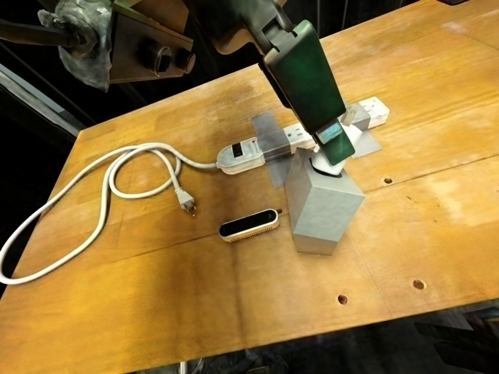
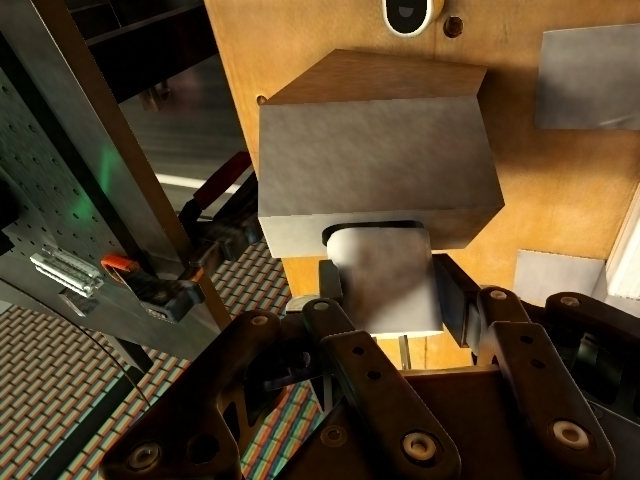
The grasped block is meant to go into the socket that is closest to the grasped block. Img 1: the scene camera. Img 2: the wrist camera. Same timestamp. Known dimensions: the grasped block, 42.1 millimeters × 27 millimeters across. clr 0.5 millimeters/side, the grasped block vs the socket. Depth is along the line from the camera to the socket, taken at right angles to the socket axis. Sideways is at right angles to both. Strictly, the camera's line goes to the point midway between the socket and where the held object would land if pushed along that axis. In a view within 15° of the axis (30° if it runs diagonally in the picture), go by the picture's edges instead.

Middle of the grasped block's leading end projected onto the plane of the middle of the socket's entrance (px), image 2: (376, 235)
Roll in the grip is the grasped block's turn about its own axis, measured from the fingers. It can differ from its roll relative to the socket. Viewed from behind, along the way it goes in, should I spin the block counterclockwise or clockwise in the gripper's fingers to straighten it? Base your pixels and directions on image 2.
counterclockwise
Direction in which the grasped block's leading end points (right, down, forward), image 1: [-0.24, 0.83, 0.51]
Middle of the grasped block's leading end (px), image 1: (324, 164)
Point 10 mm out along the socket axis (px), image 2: (373, 257)
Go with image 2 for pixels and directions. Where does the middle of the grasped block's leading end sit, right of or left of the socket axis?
Right
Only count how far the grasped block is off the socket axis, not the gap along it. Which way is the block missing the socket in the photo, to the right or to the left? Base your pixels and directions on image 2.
It's missing it to the right.
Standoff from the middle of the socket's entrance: 2 mm
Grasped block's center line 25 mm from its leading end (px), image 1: (335, 141)
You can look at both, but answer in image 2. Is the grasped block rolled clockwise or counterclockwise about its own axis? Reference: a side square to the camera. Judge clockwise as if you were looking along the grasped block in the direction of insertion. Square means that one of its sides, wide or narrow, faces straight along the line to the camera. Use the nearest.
Clockwise
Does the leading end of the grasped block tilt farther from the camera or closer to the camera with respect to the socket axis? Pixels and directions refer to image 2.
Closer
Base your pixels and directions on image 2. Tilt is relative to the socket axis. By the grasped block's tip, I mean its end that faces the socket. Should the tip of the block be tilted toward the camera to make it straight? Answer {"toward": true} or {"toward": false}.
{"toward": false}
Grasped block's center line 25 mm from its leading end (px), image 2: (383, 295)
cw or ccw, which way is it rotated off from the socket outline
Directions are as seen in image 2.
cw
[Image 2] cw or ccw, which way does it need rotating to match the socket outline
ccw
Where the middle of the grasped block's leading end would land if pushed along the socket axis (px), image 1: (323, 165)
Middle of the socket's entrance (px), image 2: (371, 235)
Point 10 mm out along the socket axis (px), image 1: (328, 157)
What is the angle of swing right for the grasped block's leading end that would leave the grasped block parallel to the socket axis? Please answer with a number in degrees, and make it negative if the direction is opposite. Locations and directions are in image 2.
0
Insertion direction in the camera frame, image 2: [-0.05, -0.92, 0.39]
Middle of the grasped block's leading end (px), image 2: (376, 238)
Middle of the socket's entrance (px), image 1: (324, 166)
